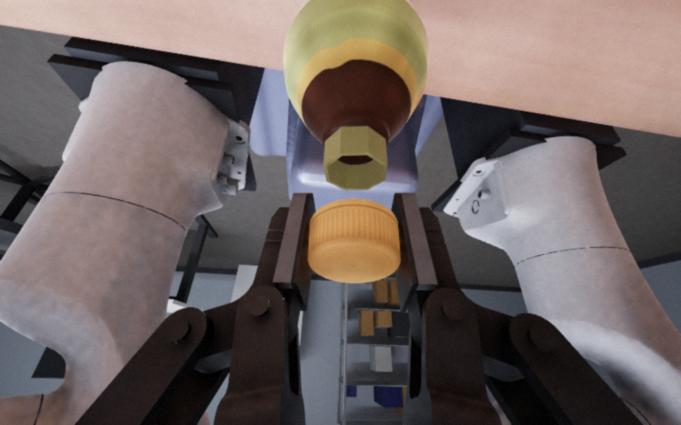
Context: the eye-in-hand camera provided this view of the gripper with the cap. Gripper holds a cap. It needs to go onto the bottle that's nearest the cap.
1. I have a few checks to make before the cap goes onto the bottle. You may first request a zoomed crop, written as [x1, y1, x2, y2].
[230, 110, 430, 310]
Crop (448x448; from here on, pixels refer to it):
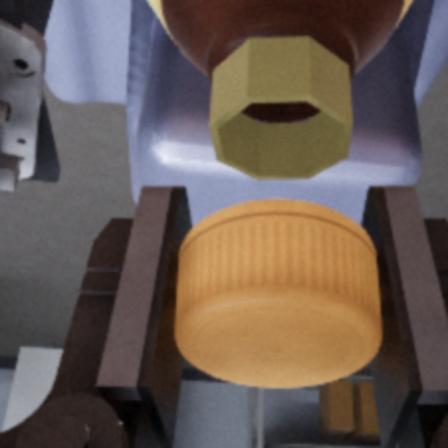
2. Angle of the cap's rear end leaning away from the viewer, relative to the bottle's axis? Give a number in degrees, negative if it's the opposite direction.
-11
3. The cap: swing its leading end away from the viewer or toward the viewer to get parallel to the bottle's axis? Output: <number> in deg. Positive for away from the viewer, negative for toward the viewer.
-11
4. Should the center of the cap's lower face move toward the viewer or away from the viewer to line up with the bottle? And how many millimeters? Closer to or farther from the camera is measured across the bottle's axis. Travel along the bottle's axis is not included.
toward, 2.0 mm
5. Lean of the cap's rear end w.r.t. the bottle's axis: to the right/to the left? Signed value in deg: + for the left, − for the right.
0
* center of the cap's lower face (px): [276, 258]
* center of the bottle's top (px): [280, 142]
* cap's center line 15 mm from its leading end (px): [276, 341]
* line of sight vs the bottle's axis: 54°
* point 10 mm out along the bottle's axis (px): [280, 190]
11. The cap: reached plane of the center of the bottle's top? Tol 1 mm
no
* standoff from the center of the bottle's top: 21.9 mm
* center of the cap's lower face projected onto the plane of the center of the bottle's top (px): [277, 149]
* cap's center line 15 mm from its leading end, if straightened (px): [276, 348]
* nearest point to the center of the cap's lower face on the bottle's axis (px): [280, 253]
